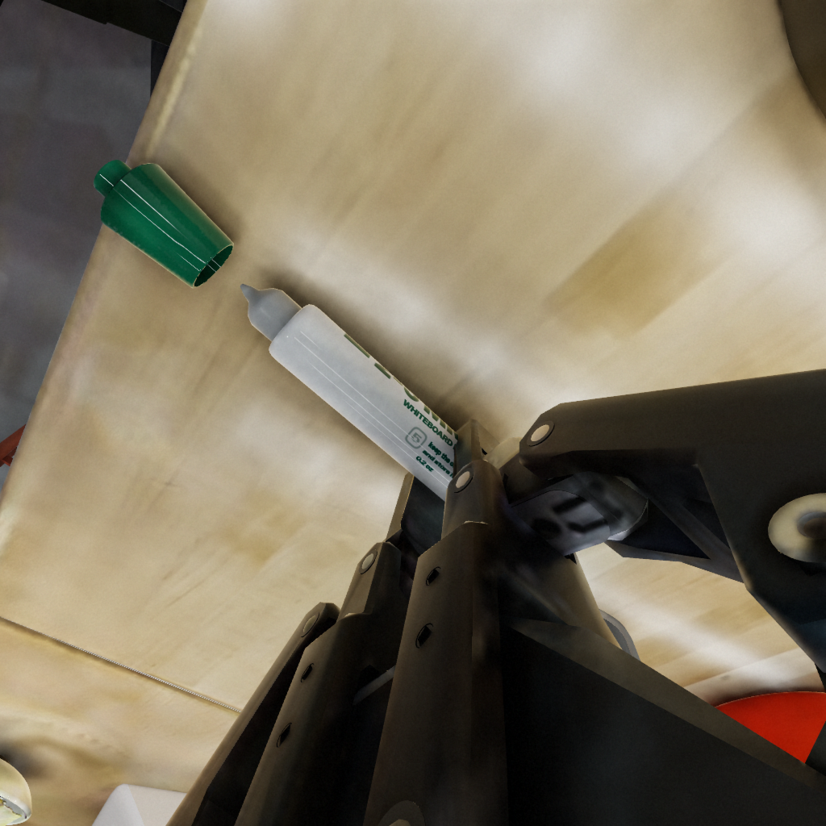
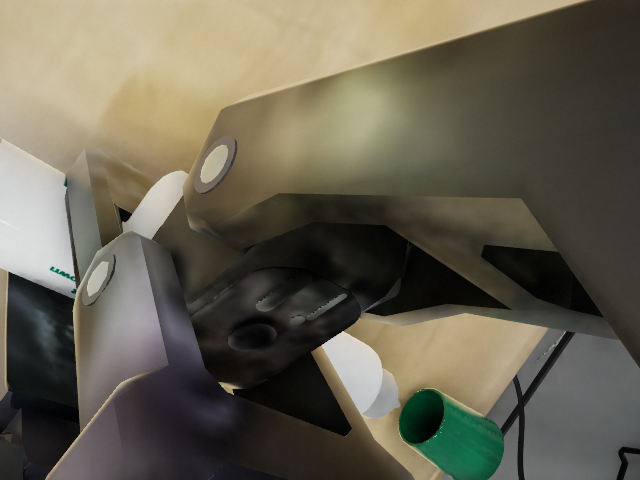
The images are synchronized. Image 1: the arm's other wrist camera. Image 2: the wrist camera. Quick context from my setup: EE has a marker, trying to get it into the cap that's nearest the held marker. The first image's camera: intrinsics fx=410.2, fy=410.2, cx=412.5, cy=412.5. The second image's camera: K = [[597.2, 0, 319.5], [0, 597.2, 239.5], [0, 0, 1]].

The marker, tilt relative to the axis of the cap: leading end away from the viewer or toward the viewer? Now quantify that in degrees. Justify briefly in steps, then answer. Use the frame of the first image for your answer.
If it were straight, the marker would be seen about 83° from end-on
It's seen about 77° from end-on
Its rear end leans 83 - 77 = 6° toward the viewer, so its leading end points away from the viewer
Answer: 6 degrees away

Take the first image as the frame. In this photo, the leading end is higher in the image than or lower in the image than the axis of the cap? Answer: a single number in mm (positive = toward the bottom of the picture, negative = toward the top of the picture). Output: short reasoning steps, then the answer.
Leading end at (241, 285), cap at (213, 266)
Gap along the axis ≈ 7.3 mm
Pushed straight in, it lands at (216, 263)
Its miss has a component of 3.9 px toward the top of the picture
Scale that way ≈ 4.05 px/mm
Offset = 3.9 / 4.05 = 1.0 mm
Answer: -1.0
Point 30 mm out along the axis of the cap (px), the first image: (309, 349)
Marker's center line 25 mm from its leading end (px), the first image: (318, 352)
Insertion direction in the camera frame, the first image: [-0.69, -0.63, -0.35]
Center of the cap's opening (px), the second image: (421, 416)
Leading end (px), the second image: (398, 405)
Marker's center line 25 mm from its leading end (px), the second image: (325, 368)
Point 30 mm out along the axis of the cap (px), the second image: (335, 360)
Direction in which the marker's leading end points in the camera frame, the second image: [0.71, 0.47, 0.53]
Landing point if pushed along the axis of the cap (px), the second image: (418, 417)
